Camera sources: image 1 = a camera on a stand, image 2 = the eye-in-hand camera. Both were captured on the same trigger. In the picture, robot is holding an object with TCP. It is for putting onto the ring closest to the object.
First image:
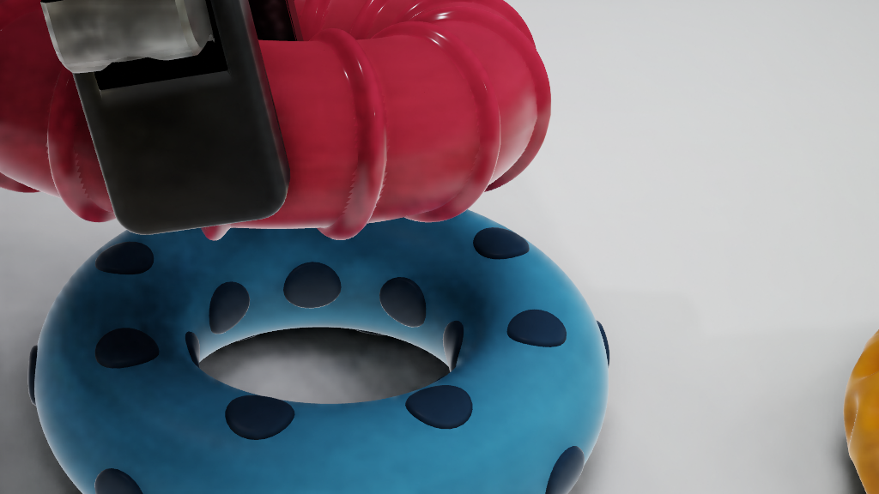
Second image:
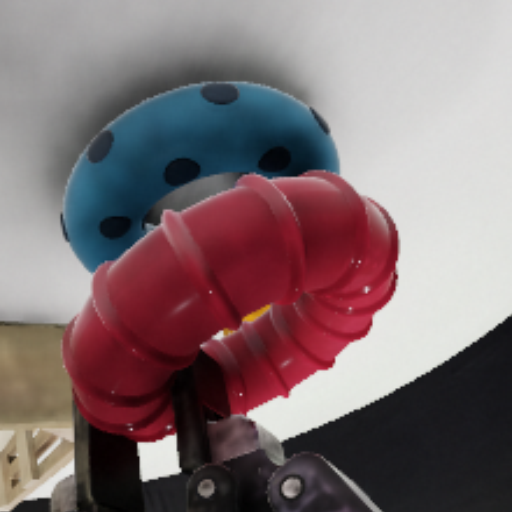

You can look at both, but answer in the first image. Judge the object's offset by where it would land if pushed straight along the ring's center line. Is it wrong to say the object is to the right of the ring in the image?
Yes
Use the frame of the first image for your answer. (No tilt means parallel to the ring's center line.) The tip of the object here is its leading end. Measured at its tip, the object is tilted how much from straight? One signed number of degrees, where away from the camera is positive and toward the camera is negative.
-11°
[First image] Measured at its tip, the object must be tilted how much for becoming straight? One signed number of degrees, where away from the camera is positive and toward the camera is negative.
+11°
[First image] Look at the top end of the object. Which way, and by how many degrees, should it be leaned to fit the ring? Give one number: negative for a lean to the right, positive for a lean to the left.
+3°
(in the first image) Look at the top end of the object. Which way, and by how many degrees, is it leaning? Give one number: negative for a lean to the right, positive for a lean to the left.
-3°
